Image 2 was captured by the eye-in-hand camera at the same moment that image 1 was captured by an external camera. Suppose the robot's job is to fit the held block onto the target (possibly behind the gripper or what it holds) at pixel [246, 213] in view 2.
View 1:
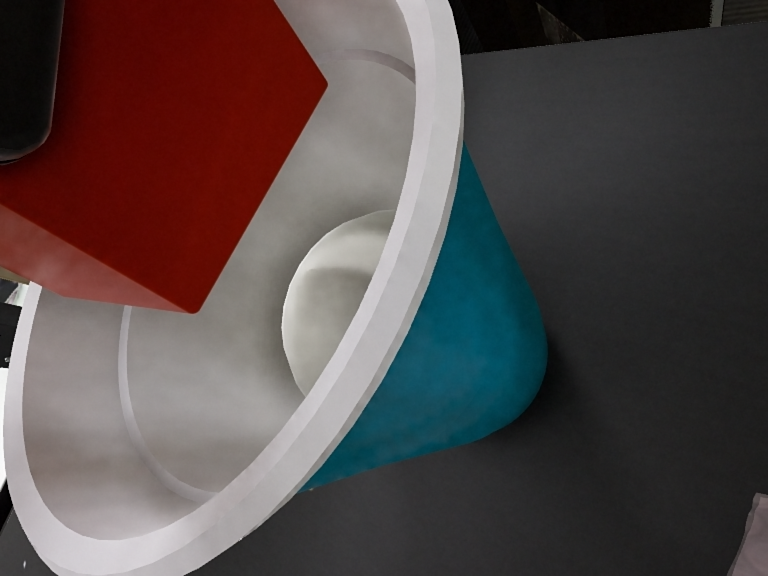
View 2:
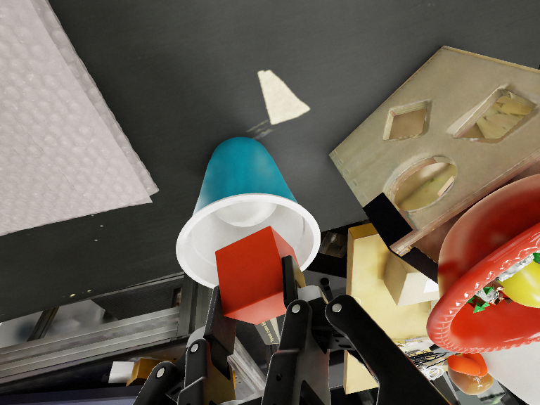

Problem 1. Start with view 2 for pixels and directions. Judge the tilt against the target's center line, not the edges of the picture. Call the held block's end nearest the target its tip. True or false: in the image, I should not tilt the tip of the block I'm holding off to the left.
True
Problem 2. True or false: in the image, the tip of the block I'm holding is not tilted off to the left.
False
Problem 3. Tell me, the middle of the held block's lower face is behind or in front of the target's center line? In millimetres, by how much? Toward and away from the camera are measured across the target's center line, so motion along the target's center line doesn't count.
behind, 4.5 mm
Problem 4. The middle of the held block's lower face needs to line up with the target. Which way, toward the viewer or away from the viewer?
toward
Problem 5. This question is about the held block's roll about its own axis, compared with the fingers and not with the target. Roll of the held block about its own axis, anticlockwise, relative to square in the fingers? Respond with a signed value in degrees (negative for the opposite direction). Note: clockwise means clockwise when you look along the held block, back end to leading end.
1
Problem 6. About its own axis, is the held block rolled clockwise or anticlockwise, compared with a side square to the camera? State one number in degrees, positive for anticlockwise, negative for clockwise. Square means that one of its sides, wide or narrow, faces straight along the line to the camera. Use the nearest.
21
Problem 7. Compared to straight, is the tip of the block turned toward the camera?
Yes
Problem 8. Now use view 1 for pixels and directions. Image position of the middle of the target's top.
[324, 290]
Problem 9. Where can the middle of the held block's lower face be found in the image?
[192, 197]
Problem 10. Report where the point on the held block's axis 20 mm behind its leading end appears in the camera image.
[77, 101]
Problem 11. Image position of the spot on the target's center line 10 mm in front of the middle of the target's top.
[294, 276]
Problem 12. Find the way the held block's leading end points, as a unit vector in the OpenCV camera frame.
[0.48, 0.52, 0.71]
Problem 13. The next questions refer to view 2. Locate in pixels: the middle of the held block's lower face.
[256, 249]
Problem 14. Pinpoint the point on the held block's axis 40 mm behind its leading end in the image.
[269, 303]
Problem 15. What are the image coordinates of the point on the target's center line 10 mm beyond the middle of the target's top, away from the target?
[247, 222]
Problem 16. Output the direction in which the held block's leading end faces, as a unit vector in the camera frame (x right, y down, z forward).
[-0.24, -0.76, 0.60]
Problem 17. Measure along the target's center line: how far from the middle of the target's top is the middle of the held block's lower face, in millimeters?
35.4 mm
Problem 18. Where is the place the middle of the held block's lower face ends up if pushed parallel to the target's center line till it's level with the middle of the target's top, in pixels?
[251, 217]
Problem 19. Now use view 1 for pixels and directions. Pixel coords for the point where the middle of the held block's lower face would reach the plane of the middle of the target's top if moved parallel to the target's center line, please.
[325, 266]
